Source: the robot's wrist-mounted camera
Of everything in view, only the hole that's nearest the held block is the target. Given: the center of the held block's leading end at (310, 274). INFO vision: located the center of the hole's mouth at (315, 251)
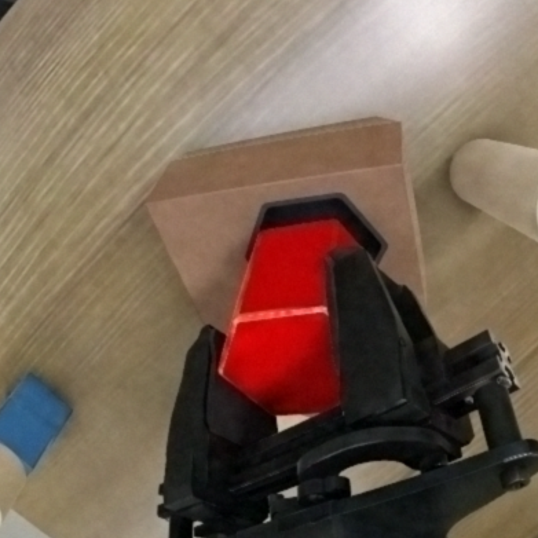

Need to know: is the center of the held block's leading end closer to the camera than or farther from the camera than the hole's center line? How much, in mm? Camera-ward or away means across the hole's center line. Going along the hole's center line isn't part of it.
2.3 mm closer
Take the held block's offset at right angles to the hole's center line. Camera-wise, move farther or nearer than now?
Farther
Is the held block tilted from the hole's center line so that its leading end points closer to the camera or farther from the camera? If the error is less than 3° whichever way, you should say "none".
Farther
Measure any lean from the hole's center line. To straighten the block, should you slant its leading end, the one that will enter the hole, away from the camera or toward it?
toward
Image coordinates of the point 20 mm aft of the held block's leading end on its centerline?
(303, 317)
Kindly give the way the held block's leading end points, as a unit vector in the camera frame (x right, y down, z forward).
[0.07, -0.57, 0.82]
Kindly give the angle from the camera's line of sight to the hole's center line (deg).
39
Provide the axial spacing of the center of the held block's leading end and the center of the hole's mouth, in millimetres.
14.2
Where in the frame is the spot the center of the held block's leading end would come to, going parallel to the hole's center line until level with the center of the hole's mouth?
(315, 246)
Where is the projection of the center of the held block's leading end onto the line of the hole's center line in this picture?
(309, 280)
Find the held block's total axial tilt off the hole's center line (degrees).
5
